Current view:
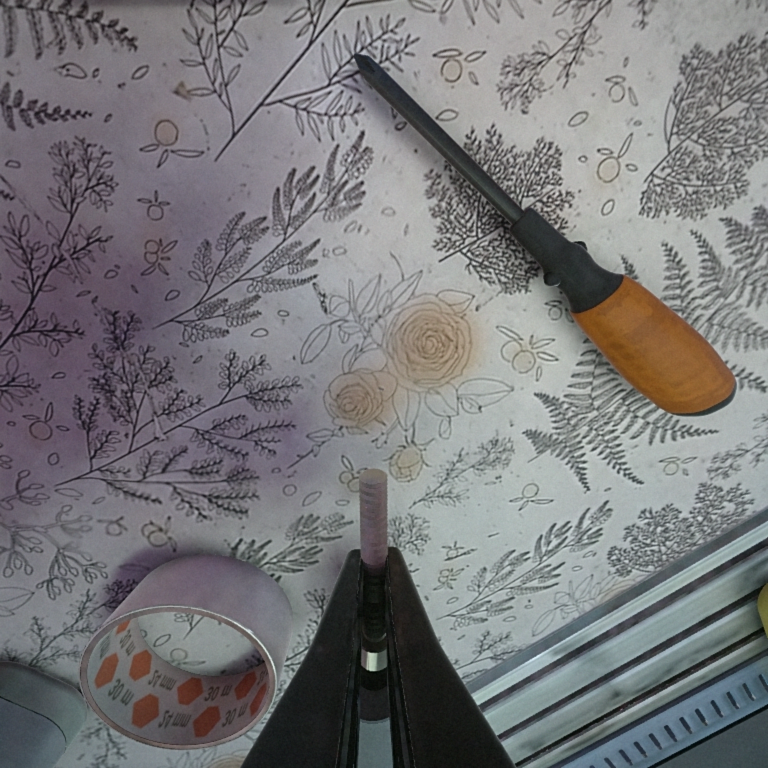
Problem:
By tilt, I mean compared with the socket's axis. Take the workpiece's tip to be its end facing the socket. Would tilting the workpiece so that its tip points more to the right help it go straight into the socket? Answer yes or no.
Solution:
yes

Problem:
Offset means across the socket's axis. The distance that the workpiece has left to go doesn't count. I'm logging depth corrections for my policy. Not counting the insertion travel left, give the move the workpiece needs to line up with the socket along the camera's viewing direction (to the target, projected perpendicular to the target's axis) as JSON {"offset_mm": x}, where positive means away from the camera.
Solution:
{"offset_mm": 5}

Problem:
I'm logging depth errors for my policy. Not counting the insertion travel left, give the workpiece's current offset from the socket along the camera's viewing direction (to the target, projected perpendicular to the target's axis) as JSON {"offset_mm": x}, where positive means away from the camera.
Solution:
{"offset_mm": -5}

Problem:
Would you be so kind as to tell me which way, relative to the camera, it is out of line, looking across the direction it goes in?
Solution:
Toward the camera
